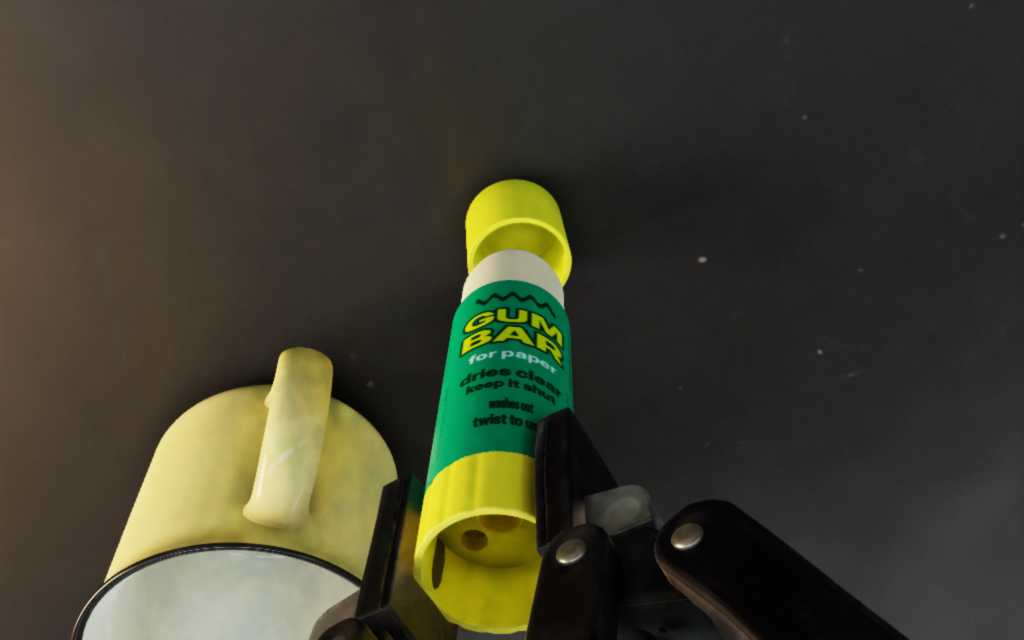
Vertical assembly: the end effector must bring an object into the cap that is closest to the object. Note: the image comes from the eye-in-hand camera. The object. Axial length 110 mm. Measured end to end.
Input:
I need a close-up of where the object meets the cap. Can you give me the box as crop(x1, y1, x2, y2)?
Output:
crop(200, 90, 670, 560)
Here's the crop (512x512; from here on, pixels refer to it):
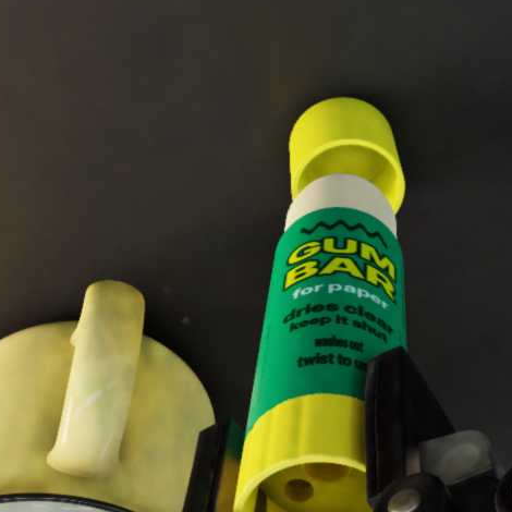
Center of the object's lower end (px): (341, 217)
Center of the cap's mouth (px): (348, 190)
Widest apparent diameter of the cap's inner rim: 102 px
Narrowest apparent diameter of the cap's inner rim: 88 px
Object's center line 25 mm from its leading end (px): (338, 267)
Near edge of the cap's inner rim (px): (341, 144)
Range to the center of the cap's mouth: 30.2 cm
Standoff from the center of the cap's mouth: 24.2 mm
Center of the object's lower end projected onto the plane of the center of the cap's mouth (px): (335, 172)
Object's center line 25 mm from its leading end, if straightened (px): (349, 272)
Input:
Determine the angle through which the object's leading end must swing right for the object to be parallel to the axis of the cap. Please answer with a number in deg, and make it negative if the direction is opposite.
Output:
-5.1
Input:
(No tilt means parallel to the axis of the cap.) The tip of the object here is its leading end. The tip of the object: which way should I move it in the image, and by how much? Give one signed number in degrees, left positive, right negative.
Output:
5.1°
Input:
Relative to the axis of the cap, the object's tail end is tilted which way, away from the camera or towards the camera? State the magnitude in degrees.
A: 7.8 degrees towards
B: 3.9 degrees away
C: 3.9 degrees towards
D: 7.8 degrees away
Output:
C
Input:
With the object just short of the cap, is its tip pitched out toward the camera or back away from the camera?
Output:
Back away from the camera
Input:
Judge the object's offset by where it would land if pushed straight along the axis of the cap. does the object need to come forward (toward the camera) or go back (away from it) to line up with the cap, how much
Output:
back, 6.1 mm
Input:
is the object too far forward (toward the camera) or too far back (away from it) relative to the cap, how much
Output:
too far forward, 6.1 mm
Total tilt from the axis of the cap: 6.4 degrees
